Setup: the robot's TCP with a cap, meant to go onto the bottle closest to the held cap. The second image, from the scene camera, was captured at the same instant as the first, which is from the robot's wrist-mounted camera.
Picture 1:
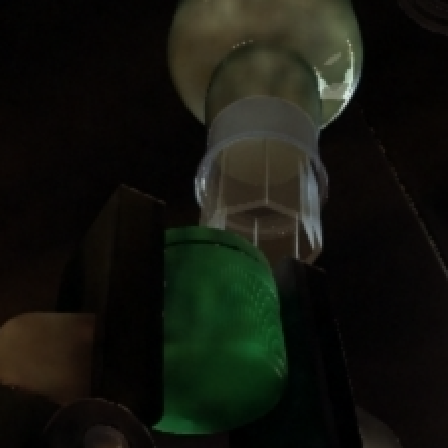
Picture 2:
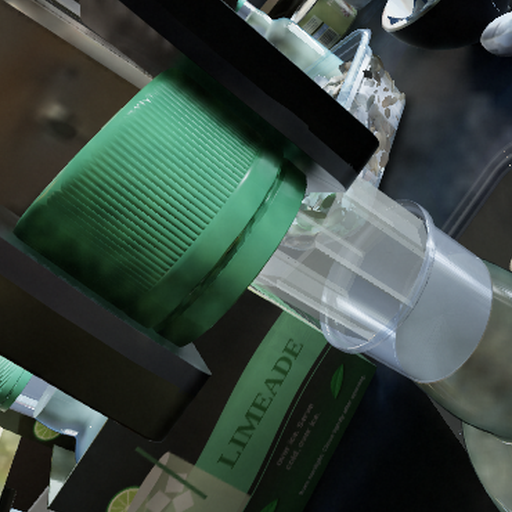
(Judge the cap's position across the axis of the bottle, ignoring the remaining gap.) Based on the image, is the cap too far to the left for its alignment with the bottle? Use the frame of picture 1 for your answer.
Yes

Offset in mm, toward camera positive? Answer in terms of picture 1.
-2 mm

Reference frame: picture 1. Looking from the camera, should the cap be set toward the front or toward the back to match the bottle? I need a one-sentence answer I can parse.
It should be set toward the front.

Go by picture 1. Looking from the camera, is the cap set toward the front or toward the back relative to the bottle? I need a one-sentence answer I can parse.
It is set toward the back.

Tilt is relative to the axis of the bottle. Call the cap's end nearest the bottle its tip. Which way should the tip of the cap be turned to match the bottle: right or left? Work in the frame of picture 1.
Right

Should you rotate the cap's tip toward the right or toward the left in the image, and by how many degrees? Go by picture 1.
Toward the right, 8°

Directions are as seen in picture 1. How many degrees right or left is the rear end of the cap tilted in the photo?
8° right.
